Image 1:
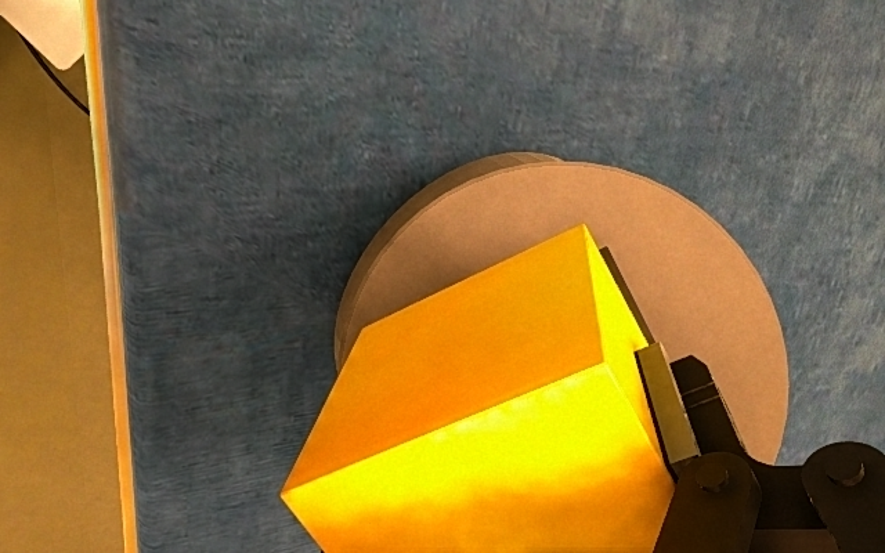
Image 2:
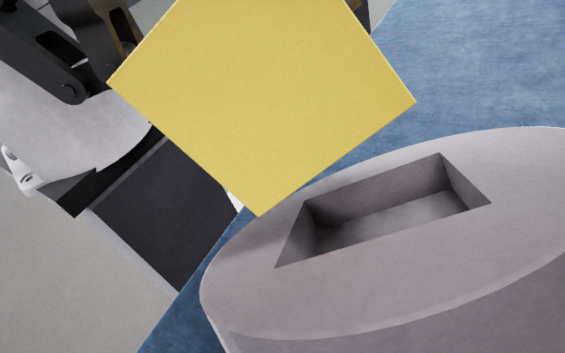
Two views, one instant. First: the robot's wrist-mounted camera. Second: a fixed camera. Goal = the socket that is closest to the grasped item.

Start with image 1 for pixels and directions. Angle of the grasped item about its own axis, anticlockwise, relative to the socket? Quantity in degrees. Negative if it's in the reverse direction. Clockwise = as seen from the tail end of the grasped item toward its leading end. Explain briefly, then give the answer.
Across its leading end, its midline runs from [423, 418] to [640, 329]
Matched to the socket, that would run from [421, 416] to [641, 331]
So it's rolled about 1° anticlockwise
=> +1
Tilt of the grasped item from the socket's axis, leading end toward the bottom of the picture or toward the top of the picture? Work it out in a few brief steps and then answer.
Leading end at [525, 376]
50 mm back along its center line: [521, 498]
If it were straight, that would be at [543, 415]
The difference has a component of 89.1 px toward the bottom of the picture
At about 4.58 px/mm, that's 89.1 / 4.58 = 19.5 mm
Its tail end leans asin(19.5 / 50) = 23° that way, so its leading end points toward the top of the picture
=> up
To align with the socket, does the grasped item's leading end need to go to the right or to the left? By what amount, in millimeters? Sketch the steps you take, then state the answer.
Leading end at [525, 376], socket at [559, 386]
Gap along the axis ≈ 33.6 mm
Pushed straight in, it lands at [518, 360]
Its miss has a component of 41.1 px to the left
Scale that way ≈ 3.0 px/mm
Offset = 41.1 / 3.0 = 13.7 mm
=> right, 13.7 mm
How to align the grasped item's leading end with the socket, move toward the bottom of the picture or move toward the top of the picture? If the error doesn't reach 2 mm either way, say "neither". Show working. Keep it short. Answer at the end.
Leading end at [525, 376], socket at [559, 386]
Gap along the axis ≈ 33.6 mm
Pushed straight in, it lands at [518, 360]
Its miss has a component of 26.0 px toward the top of the picture
Scale that way ≈ 2.98 px/mm
Offset = 26.0 / 2.98 = 8.7 mm
=> down
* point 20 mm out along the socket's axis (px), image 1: [567, 398]
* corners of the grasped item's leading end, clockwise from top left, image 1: [361, 328], [583, 222], [690, 425], [479, 501]
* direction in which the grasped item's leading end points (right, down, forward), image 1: [0.13, -0.41, 0.90]
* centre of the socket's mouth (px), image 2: [369, 201]
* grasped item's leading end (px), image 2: [322, 128]
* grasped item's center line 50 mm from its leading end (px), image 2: [241, 36]
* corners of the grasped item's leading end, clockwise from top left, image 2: [268, 142], [372, 57], [417, 103], [258, 218]
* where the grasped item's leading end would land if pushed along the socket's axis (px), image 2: [351, 196]
